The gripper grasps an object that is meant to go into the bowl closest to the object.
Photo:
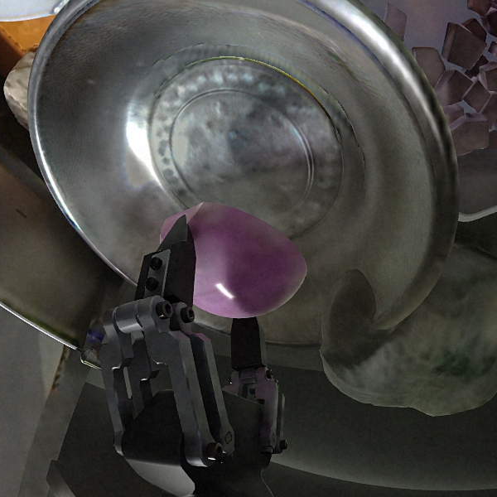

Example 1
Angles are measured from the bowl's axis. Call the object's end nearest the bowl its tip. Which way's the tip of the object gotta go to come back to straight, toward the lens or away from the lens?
Away
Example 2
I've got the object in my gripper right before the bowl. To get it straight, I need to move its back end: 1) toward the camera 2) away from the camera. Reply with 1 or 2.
1
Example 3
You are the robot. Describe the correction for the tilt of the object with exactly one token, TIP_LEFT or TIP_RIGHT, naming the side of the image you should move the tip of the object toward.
TIP_LEFT
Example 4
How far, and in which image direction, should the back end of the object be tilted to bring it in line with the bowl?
6° to the right
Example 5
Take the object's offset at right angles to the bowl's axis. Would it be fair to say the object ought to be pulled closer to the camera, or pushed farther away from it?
pushed
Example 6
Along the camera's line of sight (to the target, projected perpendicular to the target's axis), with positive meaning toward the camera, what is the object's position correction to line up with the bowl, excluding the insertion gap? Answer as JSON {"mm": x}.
{"mm": -17.1}
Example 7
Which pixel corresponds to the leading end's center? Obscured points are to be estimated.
(231, 252)
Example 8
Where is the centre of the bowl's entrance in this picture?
(188, 205)
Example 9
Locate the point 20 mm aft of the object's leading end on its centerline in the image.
(217, 279)
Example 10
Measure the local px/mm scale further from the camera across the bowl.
0.8
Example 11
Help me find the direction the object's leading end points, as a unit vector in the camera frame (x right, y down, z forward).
[0.42, -0.82, 0.39]
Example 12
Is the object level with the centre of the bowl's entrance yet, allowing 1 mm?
No
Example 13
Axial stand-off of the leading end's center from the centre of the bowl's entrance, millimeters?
30.5 mm
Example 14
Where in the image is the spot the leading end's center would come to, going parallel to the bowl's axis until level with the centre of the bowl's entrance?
(245, 215)
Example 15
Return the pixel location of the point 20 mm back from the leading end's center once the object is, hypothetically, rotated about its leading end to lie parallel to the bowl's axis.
(221, 279)
